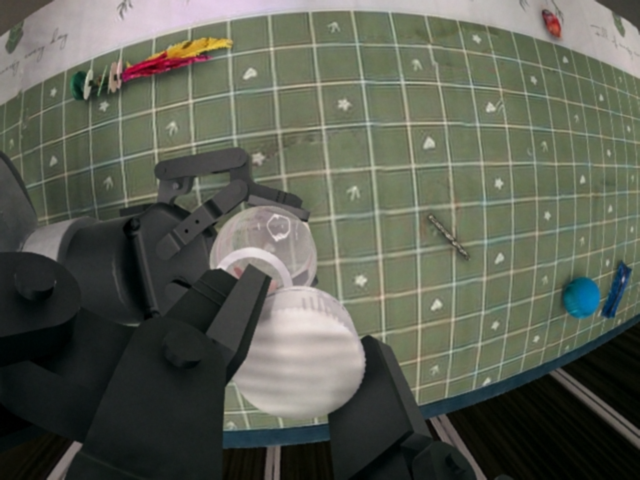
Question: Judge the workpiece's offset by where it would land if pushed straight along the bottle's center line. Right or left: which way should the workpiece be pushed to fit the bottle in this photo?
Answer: It should be pushed to the left.
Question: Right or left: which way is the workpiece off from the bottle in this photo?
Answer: It's off to the right.
